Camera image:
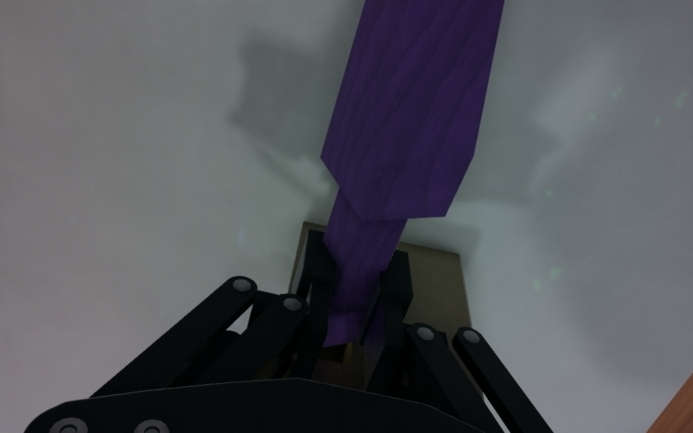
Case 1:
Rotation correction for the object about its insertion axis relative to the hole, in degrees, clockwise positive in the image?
+28

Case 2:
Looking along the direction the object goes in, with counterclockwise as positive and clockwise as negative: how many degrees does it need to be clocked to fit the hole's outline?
-28°

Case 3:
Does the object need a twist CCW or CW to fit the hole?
It needs a 28° twist CW.

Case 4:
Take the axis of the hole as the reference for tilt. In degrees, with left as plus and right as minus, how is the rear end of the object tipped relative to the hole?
-4°
